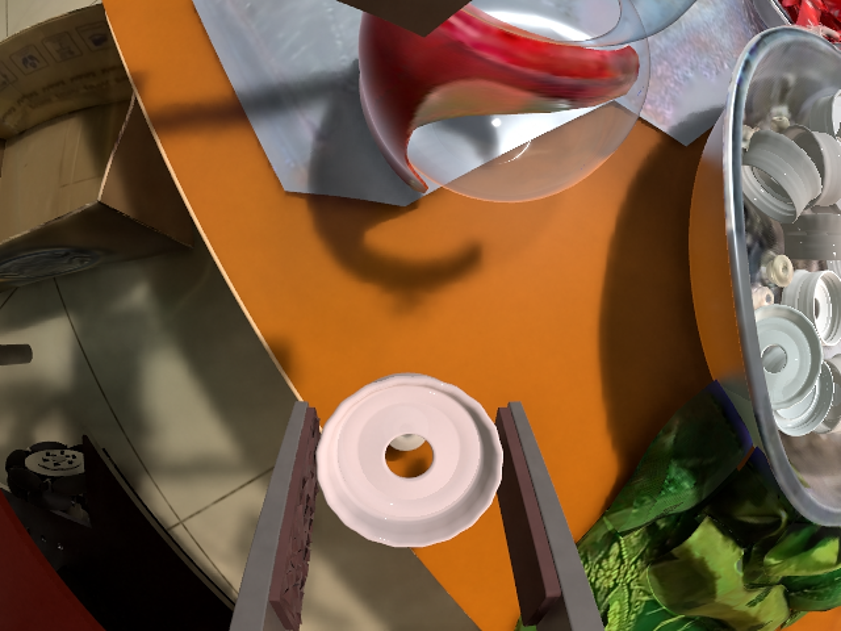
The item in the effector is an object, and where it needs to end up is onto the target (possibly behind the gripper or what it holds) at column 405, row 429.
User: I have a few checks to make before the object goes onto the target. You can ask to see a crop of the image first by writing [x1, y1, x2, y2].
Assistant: [340, 340, 550, 550]
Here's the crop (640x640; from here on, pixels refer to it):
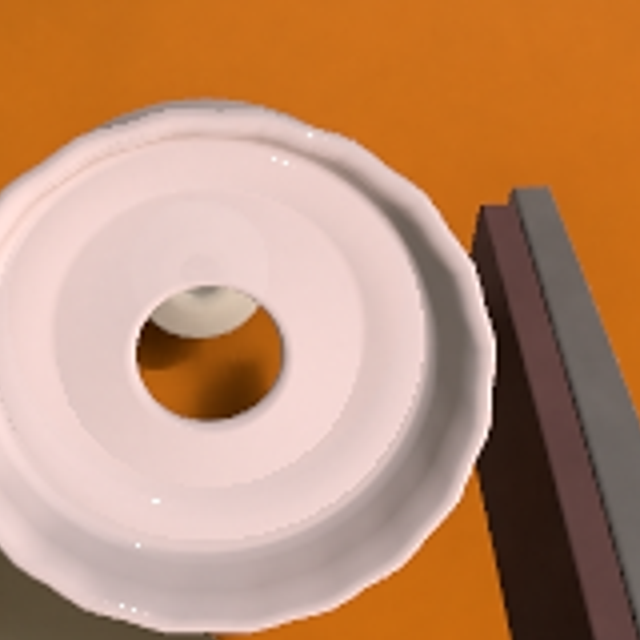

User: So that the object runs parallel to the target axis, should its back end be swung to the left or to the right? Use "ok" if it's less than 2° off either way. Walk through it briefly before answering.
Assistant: Leading end at (205, 306)
20 mm back along its center line: (210, 380)
If it were straight, that would be at (209, 369)
The difference has a component of 1.0 px to the right
At about 12.01 px/mm, that's 1.0 / 12.01 = 0.1 mm
Its back end leans asin(0.1 / 20) = 0° that way
=> ok

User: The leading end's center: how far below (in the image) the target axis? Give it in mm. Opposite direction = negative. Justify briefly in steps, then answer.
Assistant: Leading end at (205, 306), target at (199, 272)
Gap along the axis ≈ 27.6 mm
Pushed straight on, it lands at (200, 245)
Its miss has a component of 26.6 px toward the top of the picture
Scale that way ≈ 8.14 px/mm
Offset = 26.6 / 8.14 = 3.3 mm
=> -3.3
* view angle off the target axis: 14°
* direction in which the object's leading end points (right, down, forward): [-0.05, -0.02, 1.00]
